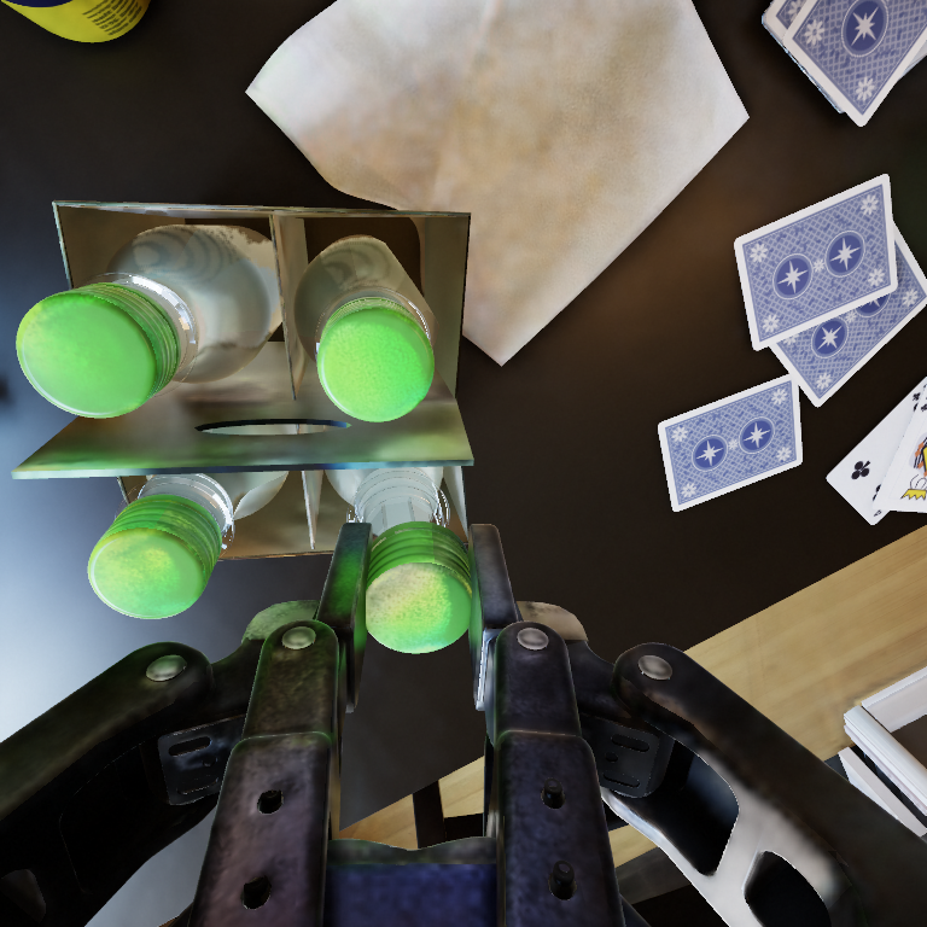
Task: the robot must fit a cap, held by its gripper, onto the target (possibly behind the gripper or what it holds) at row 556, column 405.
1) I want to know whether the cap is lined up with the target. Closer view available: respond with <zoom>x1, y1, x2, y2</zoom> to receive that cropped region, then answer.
<zoom>300, 480, 490, 670</zoom>
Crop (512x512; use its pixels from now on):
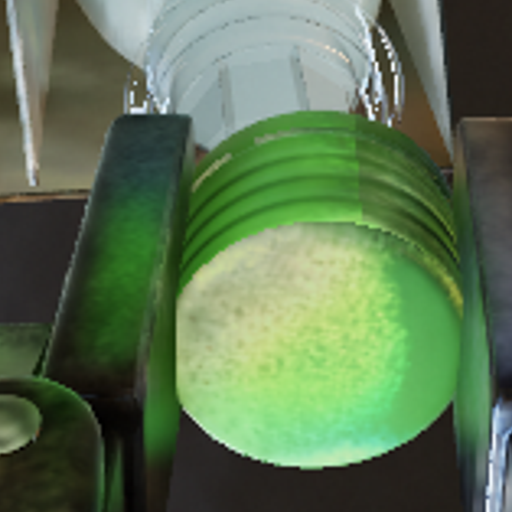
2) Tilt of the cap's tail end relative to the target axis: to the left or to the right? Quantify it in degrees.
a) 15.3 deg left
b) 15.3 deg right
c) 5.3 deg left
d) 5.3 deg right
c
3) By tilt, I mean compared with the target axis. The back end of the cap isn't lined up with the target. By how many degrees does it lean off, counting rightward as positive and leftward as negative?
-5.3°
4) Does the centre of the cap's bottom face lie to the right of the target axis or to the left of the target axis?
right
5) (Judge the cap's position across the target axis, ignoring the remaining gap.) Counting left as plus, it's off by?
-2.7 mm
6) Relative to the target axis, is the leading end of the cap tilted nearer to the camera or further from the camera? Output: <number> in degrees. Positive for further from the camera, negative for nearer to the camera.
-1.0
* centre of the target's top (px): (282,205)
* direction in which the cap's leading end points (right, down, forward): [-0.09, -0.41, 0.91]
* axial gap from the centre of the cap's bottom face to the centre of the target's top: 0.0049 m
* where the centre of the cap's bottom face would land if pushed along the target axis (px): (310,201)
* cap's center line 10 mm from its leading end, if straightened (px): (328,293)
